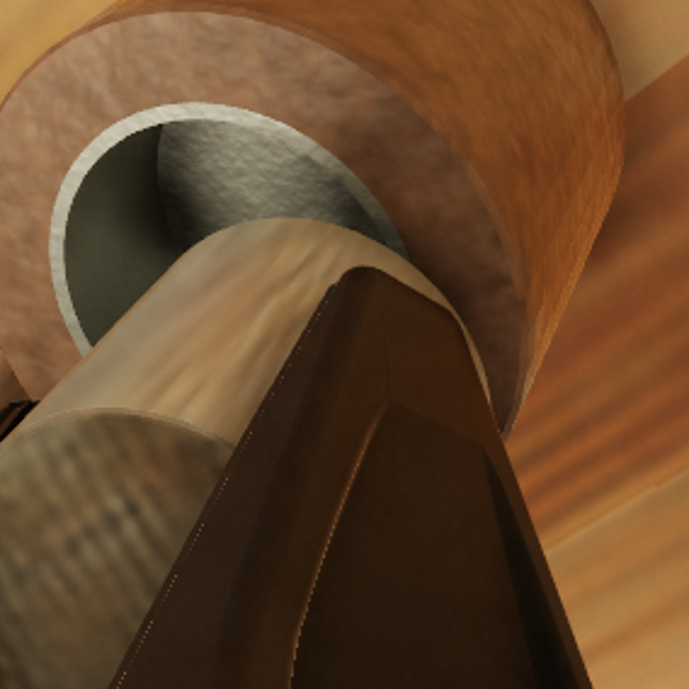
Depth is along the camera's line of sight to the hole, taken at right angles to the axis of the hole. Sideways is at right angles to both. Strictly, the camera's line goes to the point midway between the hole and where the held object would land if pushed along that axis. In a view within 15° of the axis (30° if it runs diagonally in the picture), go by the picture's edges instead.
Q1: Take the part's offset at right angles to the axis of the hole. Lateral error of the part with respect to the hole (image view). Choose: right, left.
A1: Right

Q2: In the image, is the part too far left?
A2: No

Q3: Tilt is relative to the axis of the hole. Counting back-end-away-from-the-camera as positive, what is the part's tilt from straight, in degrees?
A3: -4 degrees
